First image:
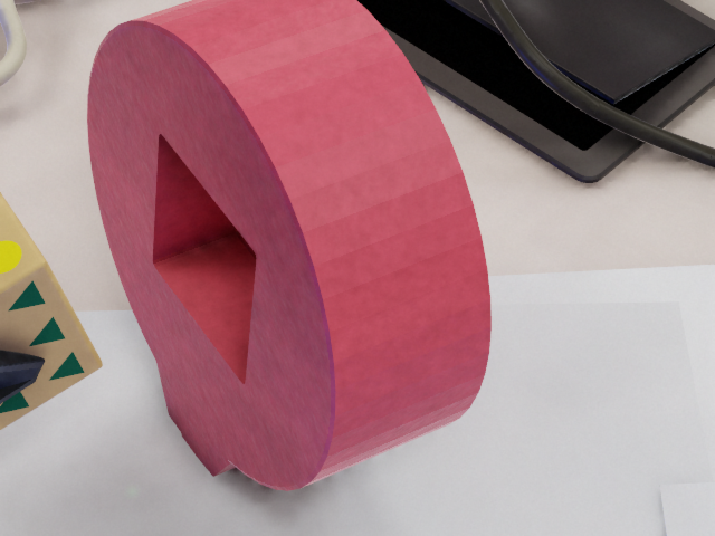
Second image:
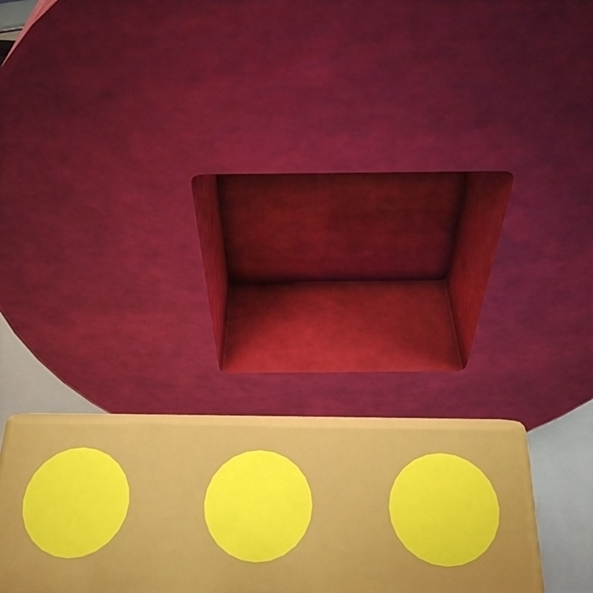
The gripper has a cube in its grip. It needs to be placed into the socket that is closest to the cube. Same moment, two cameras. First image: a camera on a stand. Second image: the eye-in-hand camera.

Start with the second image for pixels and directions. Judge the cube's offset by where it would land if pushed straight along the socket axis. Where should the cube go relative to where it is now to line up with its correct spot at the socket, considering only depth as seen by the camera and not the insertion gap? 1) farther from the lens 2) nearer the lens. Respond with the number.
1

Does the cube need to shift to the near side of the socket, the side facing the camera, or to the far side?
far

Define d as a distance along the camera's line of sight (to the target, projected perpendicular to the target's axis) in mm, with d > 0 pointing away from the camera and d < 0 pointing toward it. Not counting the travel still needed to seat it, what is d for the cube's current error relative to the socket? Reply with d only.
-15.4

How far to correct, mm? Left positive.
-12.6 mm

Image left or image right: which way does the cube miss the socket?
Image left

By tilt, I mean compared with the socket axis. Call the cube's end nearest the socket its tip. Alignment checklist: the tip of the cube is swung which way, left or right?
right

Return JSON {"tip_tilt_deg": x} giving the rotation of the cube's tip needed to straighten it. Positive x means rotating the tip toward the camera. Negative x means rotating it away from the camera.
{"tip_tilt_deg": -20}

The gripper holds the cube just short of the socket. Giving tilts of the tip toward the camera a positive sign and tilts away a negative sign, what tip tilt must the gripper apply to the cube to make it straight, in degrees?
-20°

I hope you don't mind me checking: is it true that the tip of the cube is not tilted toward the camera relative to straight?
No
